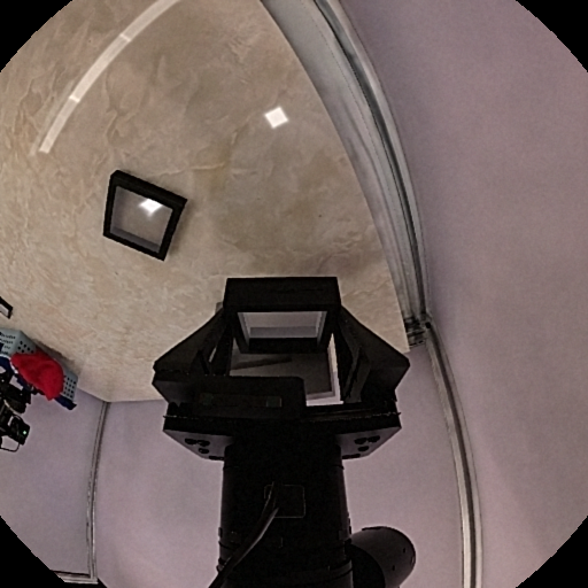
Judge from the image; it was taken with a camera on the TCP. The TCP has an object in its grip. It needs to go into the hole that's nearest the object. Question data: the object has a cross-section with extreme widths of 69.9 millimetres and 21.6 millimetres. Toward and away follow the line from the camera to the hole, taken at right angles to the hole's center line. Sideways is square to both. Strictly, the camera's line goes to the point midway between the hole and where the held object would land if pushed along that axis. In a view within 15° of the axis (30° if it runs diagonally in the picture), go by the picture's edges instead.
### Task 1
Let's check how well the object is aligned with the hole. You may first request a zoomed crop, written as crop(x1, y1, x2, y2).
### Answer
crop(160, 190, 410, 440)
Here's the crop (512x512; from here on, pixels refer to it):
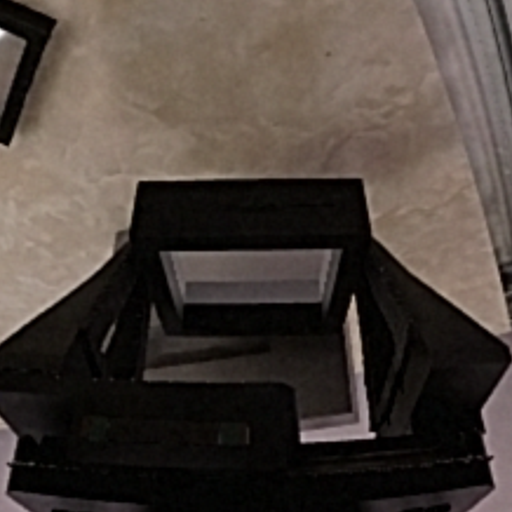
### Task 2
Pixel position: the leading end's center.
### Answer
x=252, y=313
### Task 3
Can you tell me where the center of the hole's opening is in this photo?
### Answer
x=195, y=340
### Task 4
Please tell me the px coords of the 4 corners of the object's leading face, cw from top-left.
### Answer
x=169, y=290, x=336, y=288, x=341, y=335, x=165, y=337
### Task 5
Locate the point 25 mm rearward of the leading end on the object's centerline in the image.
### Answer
x=251, y=282
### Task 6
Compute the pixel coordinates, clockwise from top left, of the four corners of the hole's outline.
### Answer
x=131, y=329, x=269, y=305, x=270, y=351, x=126, y=372
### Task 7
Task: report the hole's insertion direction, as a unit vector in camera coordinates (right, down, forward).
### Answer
[0.32, 0.60, 0.73]
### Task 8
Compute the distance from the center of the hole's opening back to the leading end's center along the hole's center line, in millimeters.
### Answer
14.9 mm
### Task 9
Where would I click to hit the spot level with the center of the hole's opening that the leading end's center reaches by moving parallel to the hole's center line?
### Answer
x=265, y=328
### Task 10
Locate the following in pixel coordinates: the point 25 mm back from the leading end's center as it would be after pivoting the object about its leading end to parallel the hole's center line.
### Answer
x=228, y=282
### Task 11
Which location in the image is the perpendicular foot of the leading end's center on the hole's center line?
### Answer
x=179, y=326
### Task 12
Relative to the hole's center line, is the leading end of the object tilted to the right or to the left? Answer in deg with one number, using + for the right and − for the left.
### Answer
-13.8
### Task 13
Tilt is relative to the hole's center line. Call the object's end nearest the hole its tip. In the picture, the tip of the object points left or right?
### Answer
left
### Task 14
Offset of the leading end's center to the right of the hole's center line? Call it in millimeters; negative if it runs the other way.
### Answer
25.9
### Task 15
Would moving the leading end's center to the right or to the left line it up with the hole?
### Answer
Left
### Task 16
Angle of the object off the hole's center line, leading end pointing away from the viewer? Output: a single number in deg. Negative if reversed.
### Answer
14.8
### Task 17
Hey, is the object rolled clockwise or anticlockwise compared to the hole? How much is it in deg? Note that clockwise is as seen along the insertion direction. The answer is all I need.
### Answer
Clockwise, 0.2°
